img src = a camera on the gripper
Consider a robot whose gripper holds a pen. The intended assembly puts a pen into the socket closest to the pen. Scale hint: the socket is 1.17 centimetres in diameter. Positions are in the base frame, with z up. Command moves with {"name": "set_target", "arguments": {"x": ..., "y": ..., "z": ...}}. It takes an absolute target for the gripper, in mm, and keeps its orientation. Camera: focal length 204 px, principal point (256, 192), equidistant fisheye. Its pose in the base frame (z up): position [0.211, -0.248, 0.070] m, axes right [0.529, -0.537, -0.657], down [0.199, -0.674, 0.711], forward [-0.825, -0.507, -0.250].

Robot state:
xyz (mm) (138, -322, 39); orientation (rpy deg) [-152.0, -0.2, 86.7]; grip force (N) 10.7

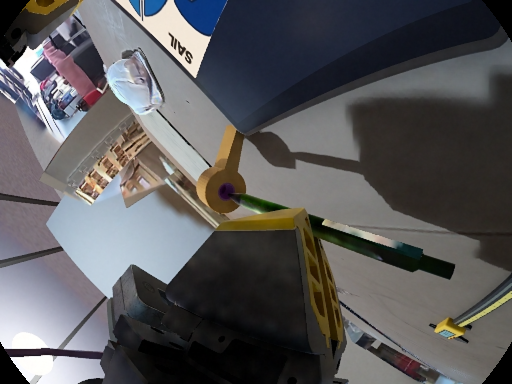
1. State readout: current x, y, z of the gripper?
(138, -322, 39)
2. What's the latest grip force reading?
10.7 N
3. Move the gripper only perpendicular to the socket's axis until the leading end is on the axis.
{"name": "set_target", "arguments": {"x": 138, "y": -319, "z": 39}}
